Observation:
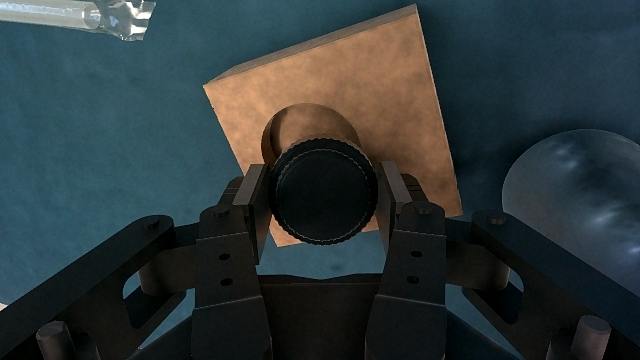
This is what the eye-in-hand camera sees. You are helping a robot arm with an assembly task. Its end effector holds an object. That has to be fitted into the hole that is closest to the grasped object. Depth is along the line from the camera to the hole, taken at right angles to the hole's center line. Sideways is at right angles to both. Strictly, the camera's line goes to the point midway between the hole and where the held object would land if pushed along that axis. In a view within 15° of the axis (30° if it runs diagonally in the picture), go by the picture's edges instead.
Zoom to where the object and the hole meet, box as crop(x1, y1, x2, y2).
crop(220, 10, 440, 230)
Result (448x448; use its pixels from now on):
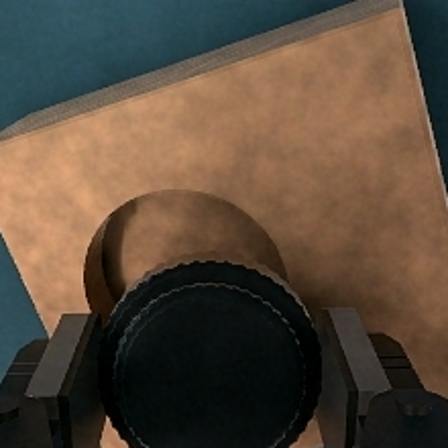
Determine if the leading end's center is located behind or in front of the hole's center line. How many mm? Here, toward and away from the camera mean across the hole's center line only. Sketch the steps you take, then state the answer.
Leading end at (210,354), hole at (184,290)
Gap along the axis ≈ 8.5 mm
Pushed straight in, it lands at (218,334)
Its miss has a component of 25.9 px away from the viewer
Scale that way ≈ 4.29 px/mm
Offset = 25.9 / 4.29 = 6.0 mm
Answer: behind, 6.0 mm
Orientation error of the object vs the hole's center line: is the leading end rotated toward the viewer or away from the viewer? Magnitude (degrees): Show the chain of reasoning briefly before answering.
If it were straight, the object would be seen about 31° from end-on
It's seen about 14° from end-on
Its back end leans 31 - 14 = 17° toward the viewer, so its leading end points away from the viewer
Answer: away, 17°
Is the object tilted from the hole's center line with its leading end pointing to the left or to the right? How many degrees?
left, 4°
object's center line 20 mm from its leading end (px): (210,382)
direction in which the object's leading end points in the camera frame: [0.01, -0.24, 0.97]
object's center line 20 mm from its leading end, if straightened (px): (189,407)
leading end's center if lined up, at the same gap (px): (174,308)
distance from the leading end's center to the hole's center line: 11.7 mm
